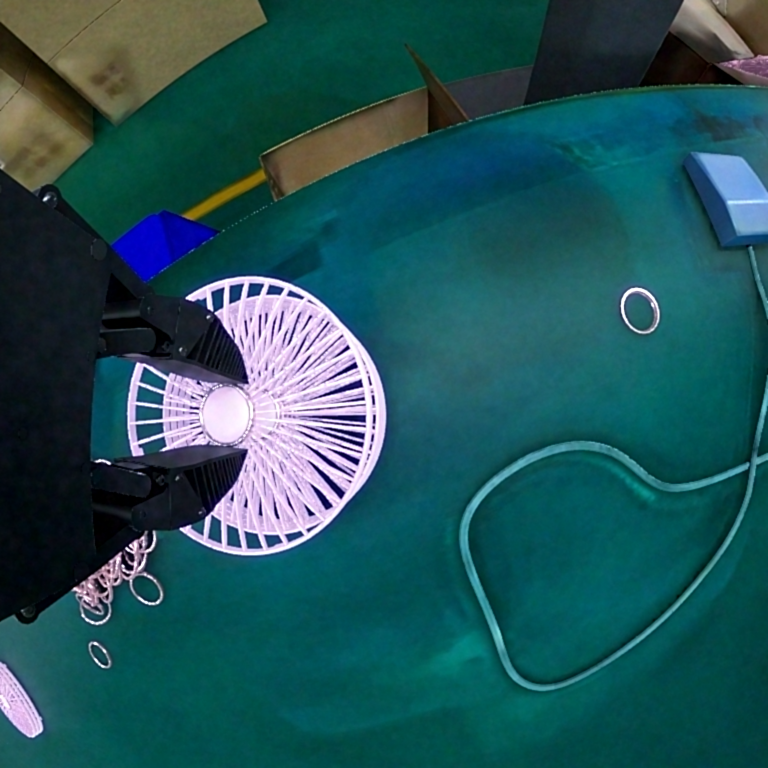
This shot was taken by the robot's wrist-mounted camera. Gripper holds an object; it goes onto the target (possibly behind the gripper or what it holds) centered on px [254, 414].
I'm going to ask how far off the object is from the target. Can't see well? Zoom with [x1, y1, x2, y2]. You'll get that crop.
[20, 250, 380, 610]
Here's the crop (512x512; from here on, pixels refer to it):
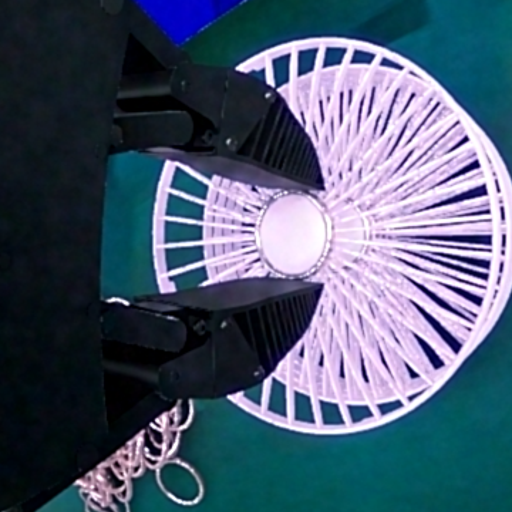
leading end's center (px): (307, 235)
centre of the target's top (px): (333, 233)
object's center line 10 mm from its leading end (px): (294, 234)
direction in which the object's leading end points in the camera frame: [0.12, 0.09, 0.99]
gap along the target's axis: 22.9 mm
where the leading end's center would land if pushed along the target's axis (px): (334, 235)
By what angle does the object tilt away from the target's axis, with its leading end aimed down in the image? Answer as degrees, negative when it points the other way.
0.6
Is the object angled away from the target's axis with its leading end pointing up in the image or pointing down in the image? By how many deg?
down, 0.6 deg
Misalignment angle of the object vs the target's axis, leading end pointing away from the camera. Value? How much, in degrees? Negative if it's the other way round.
-0.4
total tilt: 0.7 deg
